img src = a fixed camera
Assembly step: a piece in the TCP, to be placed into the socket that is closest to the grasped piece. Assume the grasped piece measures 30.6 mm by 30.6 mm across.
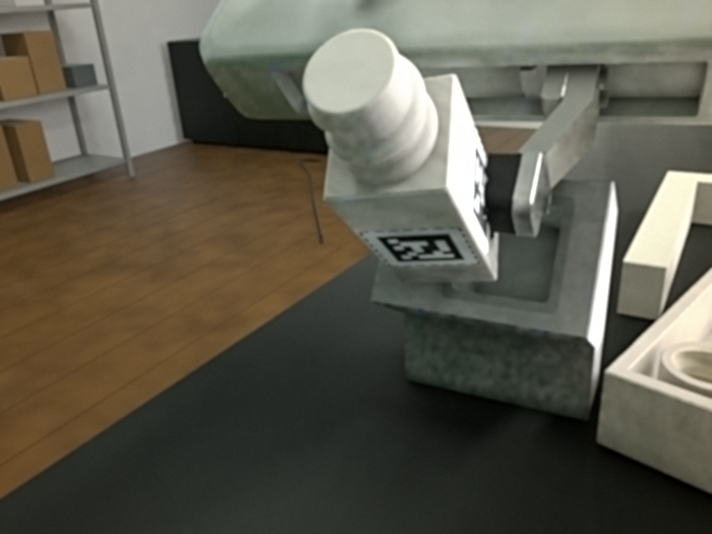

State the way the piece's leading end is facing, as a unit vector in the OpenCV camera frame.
[0.36, 0.33, 0.87]
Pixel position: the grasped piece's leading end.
(450, 237)
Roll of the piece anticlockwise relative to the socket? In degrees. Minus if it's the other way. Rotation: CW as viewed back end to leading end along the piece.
10
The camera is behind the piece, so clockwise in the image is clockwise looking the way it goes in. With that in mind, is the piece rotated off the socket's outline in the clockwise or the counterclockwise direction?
It's rotated off in the counterclockwise direction.
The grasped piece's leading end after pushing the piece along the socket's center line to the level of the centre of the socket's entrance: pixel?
(466, 251)
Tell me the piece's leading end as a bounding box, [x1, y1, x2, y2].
[401, 191, 499, 283]
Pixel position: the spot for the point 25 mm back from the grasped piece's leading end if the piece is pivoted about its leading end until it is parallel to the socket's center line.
(426, 217)
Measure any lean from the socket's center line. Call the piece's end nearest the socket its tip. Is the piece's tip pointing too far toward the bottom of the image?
Yes
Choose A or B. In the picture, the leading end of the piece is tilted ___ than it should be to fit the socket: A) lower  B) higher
A
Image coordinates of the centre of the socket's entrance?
(506, 248)
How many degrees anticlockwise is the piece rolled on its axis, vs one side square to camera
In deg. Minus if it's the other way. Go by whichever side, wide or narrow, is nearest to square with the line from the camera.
-31
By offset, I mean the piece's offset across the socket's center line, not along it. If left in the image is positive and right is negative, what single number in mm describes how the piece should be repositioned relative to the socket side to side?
-14 mm
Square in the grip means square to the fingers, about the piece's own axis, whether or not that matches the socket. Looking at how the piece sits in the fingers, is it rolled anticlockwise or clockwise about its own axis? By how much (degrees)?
8° anticlockwise
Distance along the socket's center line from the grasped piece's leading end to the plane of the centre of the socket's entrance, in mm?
21 mm
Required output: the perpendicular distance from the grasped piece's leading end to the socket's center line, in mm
14
